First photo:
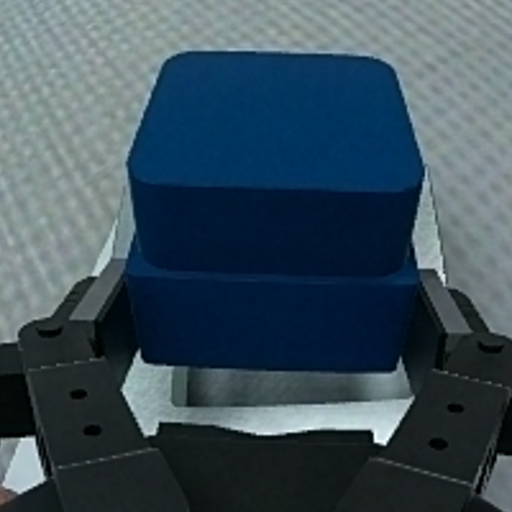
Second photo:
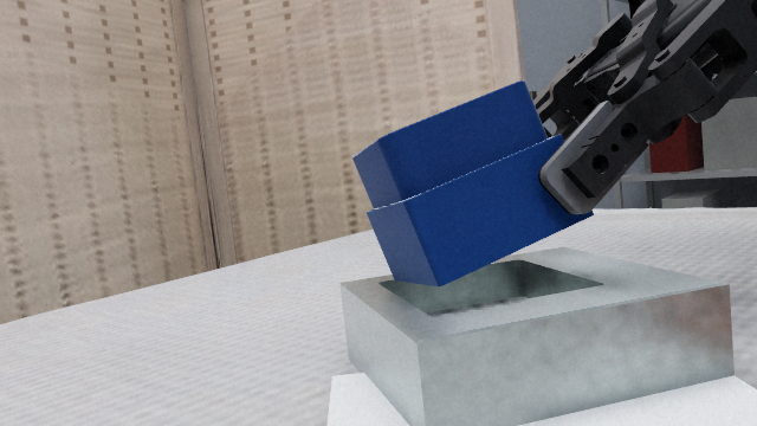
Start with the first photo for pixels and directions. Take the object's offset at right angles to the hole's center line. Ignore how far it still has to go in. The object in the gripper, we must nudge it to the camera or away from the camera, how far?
Away from the camera, 1 mm.

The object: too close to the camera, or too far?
Too close

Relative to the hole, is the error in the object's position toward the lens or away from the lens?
Toward the lens

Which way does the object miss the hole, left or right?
left

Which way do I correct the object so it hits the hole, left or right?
right

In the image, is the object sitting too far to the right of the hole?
No

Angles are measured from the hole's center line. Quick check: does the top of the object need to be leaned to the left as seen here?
Yes.

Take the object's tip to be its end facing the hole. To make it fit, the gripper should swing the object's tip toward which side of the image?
Right

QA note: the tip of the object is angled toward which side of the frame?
Left

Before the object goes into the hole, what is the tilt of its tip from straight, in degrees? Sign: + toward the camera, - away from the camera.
+13°

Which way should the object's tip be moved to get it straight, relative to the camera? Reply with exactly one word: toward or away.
away

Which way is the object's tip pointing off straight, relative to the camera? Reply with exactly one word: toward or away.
toward
